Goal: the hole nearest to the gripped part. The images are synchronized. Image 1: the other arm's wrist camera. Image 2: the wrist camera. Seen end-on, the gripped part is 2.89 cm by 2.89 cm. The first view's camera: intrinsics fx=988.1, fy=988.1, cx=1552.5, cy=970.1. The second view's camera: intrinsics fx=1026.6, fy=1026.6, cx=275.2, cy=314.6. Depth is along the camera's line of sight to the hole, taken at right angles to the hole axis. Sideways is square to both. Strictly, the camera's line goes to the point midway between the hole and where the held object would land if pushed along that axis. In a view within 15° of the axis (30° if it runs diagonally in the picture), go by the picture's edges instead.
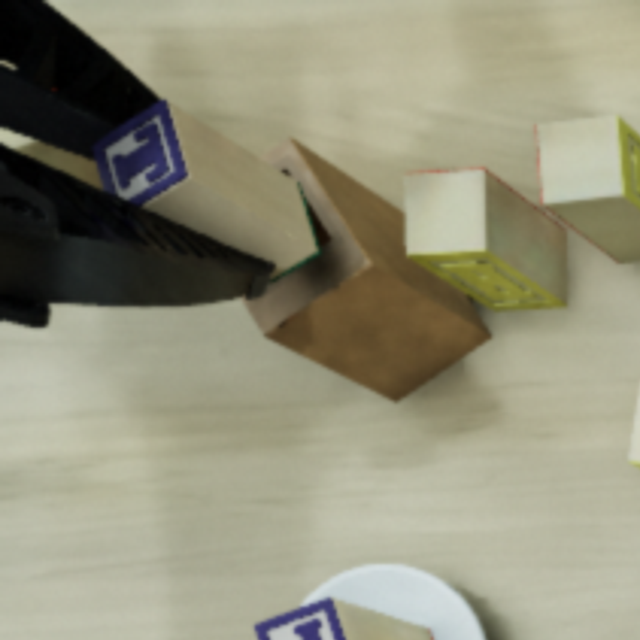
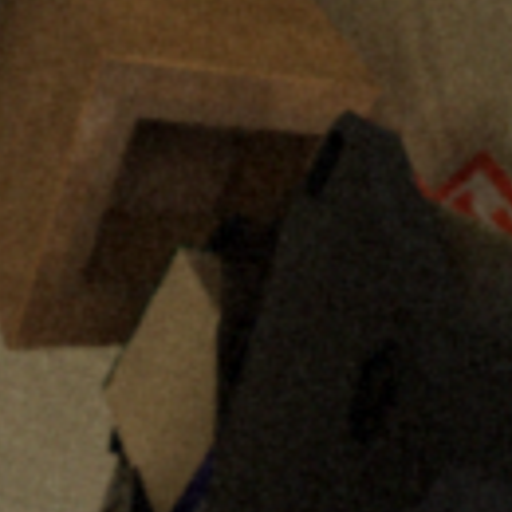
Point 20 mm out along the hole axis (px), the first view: (191, 180)
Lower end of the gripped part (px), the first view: (276, 238)
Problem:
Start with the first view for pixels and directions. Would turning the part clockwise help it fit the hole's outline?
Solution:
No.
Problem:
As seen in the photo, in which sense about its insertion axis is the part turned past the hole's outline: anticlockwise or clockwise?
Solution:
clockwise
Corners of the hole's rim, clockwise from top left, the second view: (136, 117), (322, 134), (250, 282), (78, 283)
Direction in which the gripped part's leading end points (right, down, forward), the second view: [-0.38, -0.63, 0.68]
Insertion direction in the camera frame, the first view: [0.02, 0.02, 1.00]
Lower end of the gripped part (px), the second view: (217, 332)
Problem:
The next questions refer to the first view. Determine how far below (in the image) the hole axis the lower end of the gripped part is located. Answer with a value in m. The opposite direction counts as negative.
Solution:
0.0024
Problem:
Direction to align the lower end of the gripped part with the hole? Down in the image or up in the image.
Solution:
Up
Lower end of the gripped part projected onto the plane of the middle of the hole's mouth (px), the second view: (196, 291)
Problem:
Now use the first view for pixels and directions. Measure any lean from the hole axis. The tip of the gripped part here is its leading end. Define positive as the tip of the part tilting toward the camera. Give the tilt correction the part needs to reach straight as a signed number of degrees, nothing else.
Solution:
-7
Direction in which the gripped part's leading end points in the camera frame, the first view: [0.13, 0.08, 0.99]
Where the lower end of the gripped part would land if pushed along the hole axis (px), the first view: (312, 259)
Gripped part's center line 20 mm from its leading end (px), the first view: (187, 187)
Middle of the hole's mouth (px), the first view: (272, 228)
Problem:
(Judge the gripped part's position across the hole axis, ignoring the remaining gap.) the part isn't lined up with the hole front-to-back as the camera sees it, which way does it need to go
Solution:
back, away from the camera
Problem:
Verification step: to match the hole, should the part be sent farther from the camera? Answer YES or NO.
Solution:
YES
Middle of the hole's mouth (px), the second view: (200, 209)
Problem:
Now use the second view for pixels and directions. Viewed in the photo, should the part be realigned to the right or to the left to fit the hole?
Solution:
Right
